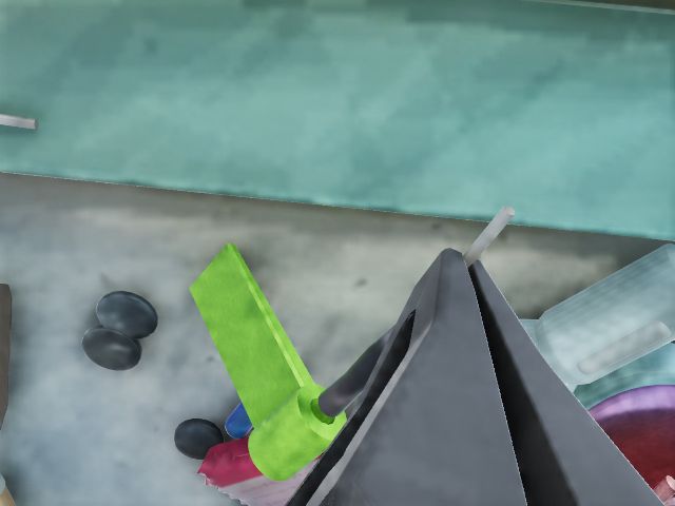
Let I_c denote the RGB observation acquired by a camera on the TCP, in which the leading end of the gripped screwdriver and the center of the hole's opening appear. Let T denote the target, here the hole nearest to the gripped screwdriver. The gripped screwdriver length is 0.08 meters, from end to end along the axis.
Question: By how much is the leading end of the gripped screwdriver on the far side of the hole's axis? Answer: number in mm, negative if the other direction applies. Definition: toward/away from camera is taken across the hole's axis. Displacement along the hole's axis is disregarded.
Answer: -7
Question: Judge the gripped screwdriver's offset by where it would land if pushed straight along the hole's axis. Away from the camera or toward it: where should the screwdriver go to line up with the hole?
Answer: Away from it
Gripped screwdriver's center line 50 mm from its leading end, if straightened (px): (464, 291)
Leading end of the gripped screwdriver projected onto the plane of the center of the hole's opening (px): (309, 421)
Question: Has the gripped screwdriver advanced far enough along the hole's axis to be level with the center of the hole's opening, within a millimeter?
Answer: No
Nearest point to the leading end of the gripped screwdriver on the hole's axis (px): (342, 394)
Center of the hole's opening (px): (322, 411)
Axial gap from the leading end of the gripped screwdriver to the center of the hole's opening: 9 mm
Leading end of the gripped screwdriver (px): (330, 403)
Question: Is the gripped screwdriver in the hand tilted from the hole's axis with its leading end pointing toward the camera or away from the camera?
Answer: Away
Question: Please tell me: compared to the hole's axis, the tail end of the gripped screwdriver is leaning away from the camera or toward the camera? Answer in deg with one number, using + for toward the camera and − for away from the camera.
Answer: 15
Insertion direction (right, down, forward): [-0.63, 0.63, 0.45]
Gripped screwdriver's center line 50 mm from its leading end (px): (441, 311)
